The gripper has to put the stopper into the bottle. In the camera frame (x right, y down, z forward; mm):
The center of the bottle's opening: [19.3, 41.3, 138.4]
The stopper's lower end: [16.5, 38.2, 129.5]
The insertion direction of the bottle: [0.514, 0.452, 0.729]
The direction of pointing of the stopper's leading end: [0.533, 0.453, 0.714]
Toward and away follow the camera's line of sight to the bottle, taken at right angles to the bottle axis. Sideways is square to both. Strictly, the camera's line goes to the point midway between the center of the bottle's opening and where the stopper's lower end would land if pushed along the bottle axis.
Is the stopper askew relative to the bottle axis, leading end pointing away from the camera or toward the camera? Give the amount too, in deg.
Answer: Toward, 1°
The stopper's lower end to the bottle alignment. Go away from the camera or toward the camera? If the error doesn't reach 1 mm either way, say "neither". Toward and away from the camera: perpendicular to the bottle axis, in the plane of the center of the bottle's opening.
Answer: Away
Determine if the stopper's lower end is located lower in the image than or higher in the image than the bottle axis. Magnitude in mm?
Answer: Lower, 0.4 mm
